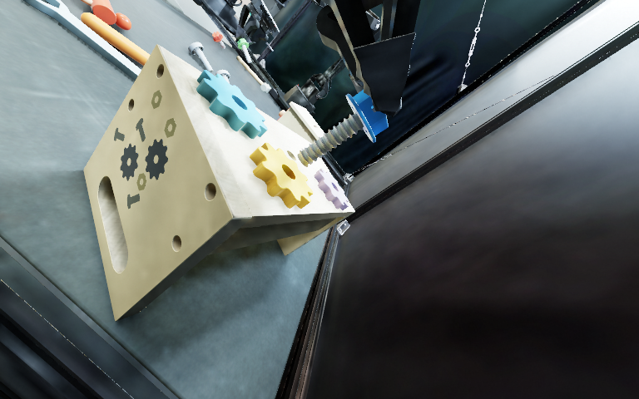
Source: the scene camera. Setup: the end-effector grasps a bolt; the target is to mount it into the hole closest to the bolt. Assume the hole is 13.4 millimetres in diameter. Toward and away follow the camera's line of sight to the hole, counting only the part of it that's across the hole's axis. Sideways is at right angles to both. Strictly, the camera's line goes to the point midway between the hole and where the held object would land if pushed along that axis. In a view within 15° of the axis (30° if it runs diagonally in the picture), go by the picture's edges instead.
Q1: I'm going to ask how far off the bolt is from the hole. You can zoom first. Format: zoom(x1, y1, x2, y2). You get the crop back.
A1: zoom(250, 110, 350, 210)
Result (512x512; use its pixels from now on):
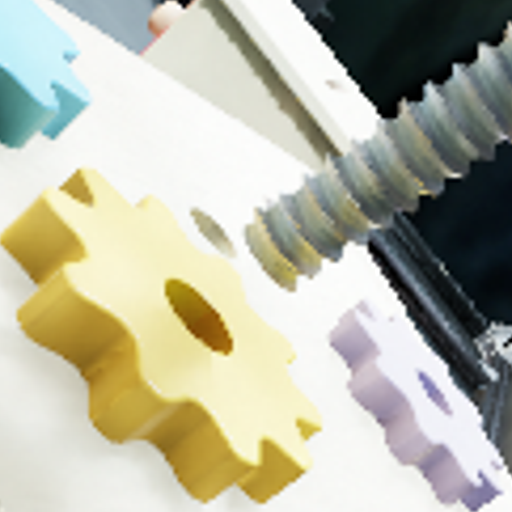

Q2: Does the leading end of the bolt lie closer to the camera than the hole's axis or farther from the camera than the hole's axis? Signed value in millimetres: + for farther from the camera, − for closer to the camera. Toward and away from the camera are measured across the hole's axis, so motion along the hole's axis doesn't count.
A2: 0.4

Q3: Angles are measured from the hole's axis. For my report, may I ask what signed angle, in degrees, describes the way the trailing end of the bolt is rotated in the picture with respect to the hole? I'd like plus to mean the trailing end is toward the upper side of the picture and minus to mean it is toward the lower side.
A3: -5.6°

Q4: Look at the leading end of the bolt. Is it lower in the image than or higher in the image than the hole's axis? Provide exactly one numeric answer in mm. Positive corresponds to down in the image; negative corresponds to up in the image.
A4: 0.2

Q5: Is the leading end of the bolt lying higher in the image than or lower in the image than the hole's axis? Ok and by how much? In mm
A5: lower, 0.2 mm
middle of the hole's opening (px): (200, 316)
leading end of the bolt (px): (265, 261)
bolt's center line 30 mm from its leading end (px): (448, 134)
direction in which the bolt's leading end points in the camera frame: [-0.82, 0.49, 0.29]
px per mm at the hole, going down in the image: 7.2
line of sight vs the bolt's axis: 74.8 degrees

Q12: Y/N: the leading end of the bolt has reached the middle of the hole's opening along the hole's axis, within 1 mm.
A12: no
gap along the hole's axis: 12.5 mm
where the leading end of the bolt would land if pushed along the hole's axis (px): (201, 316)
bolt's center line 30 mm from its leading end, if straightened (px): (435, 116)
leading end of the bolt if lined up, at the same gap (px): (264, 261)
